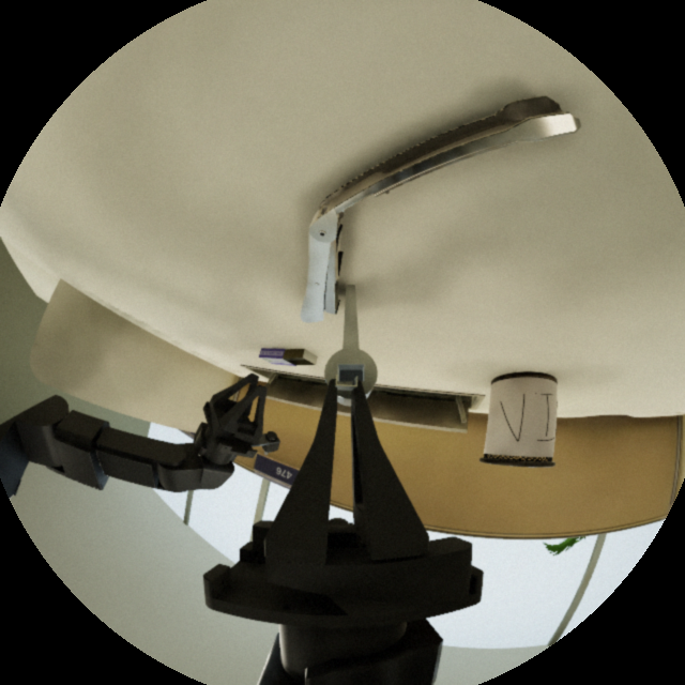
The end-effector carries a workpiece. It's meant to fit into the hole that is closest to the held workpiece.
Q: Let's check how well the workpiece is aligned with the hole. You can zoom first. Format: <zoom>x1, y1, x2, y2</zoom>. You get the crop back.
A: <zoom>290, 320, 400, 430</zoom>
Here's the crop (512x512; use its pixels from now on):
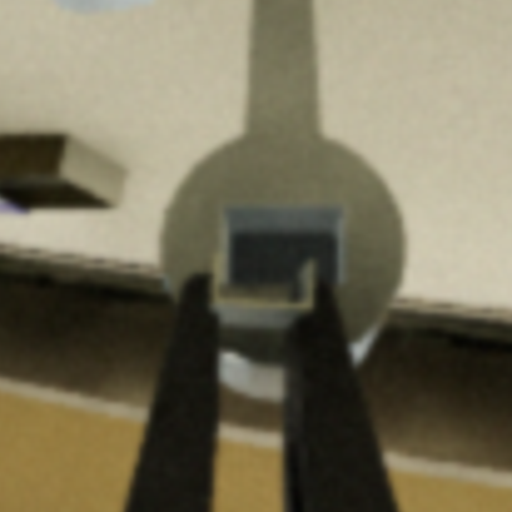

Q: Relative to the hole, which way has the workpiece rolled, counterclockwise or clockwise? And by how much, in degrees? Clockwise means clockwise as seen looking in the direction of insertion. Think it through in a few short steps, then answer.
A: Across its leading end, its midline runs from (210, 303) to (291, 308)
Matched to the hole, that would run from (210, 305) to (291, 306)
So it's rolled about 3° clockwise
So: clockwise, 3 degrees

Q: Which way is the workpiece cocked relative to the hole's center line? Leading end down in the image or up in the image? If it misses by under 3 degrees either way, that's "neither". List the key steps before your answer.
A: Leading end at (251, 305)
20 mm back along its center line: (261, 287)
If it were straight, that would be at (248, 267)
The difference has a component of 19.5 px down in the image
At about 10.37 px/mm, that's 19.5 / 10.37 = 1.9 mm
Its tail end leans asin(1.9 / 20) = 5° that way, so its leading end points up in the image
So: up

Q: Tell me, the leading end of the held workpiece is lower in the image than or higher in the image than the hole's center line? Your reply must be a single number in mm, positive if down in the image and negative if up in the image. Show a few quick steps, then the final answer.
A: Leading end at (251, 305), hole at (283, 245)
Gap along the axis ≈ 0.7 mm
Pushed straight in, it lands at (251, 306)
Its miss has a component of 61.7 px down in the image
Scale that way ≈ 8.72 px/mm
Offset = 61.7 / 8.72 = 7.1 mm
So: 7.1

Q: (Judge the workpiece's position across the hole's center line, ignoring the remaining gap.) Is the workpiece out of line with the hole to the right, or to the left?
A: left

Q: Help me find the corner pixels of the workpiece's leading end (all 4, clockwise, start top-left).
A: (211, 283), (292, 288), (290, 328), (209, 323)

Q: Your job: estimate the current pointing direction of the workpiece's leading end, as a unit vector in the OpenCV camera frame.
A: [-0.04, 0.25, 0.97]
